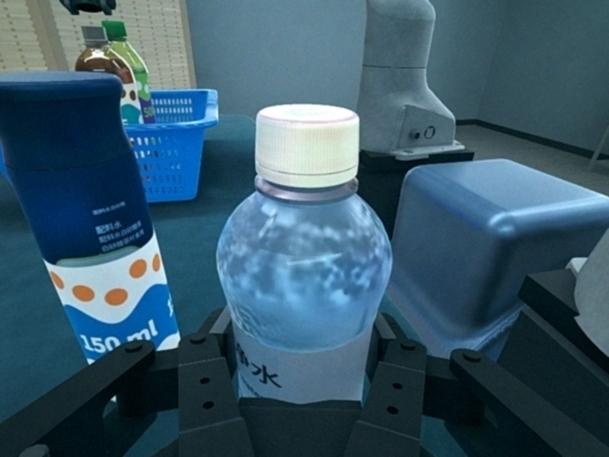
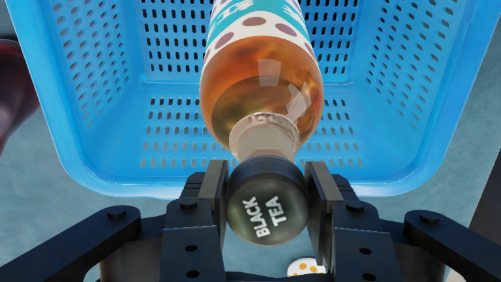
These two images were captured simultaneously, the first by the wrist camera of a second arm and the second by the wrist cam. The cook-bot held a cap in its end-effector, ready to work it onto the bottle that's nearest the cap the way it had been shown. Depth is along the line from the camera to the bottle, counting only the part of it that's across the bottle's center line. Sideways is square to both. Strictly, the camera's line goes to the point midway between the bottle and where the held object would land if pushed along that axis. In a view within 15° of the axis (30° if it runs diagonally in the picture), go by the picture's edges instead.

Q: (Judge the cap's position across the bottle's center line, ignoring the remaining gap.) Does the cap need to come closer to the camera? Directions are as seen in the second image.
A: No.

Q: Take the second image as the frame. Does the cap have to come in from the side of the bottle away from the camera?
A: No

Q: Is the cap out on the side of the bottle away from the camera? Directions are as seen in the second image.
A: No

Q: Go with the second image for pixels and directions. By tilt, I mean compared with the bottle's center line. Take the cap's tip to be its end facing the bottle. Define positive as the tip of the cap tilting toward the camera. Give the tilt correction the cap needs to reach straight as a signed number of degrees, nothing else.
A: 15

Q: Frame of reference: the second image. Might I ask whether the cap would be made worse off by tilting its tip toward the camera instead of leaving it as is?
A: No
